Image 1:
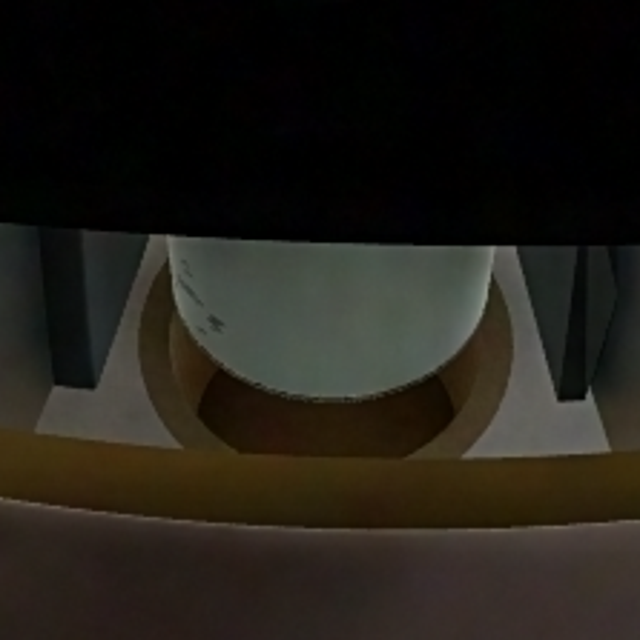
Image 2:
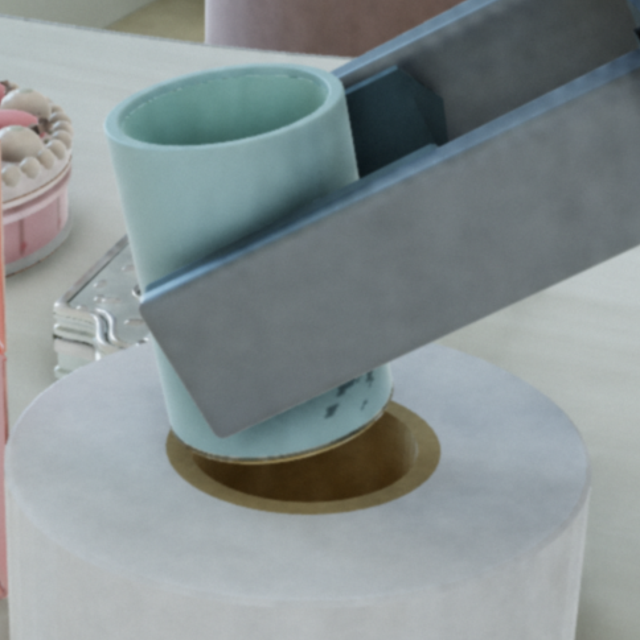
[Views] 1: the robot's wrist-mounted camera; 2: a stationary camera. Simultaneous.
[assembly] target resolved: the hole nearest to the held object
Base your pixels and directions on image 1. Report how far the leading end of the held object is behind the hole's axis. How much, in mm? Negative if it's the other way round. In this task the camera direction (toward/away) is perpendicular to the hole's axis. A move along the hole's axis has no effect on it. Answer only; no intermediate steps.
+3

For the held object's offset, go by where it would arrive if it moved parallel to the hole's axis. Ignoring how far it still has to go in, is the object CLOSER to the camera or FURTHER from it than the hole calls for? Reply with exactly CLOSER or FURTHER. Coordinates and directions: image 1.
FURTHER

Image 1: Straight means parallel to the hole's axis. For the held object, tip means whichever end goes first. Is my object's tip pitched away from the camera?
No.

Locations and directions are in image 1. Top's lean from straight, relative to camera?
11° away from the camera.
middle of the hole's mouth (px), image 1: [325, 334]
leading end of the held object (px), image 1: [330, 284]
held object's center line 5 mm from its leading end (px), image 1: [330, 254]
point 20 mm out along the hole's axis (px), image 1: [325, 240]
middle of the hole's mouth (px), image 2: [304, 445]
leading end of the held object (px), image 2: [283, 409]
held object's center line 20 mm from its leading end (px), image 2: [259, 287]
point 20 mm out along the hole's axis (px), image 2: [309, 322]
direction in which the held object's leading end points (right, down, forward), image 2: [0.10, 0.88, 0.46]
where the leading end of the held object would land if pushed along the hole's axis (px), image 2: [282, 444]
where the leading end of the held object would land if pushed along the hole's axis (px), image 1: [330, 310]
